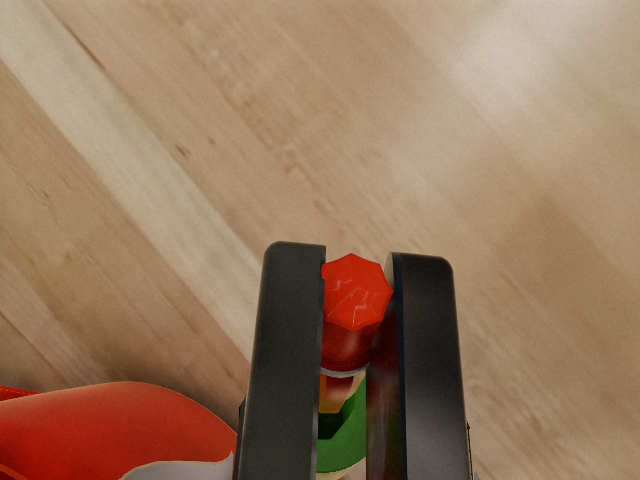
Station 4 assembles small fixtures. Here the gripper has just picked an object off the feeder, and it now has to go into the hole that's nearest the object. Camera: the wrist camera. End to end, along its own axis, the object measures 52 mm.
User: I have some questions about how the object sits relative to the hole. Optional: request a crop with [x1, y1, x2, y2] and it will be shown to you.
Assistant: [200, 240, 440, 480]
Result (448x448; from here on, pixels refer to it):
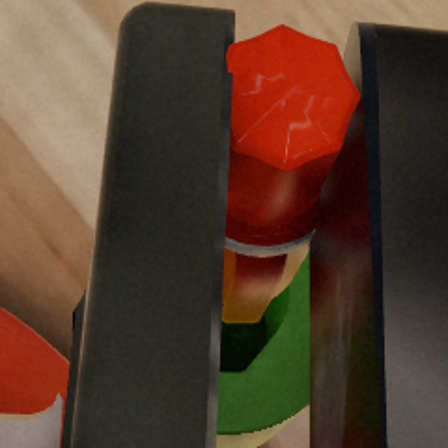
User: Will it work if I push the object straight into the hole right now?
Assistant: Yes. It's lined up and straight, so guide it straight in.
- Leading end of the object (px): (239, 253)
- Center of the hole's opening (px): (226, 300)
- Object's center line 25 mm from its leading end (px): (256, 200)
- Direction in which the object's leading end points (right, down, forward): [-0.04, 0.33, 0.94]
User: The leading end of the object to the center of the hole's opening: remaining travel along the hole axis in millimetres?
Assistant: Can't tell exactly when looking along the axis: about 19 to 36 mm. A side view would settle it.
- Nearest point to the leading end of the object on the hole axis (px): (240, 255)
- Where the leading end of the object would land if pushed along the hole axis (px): (225, 298)
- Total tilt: 2°
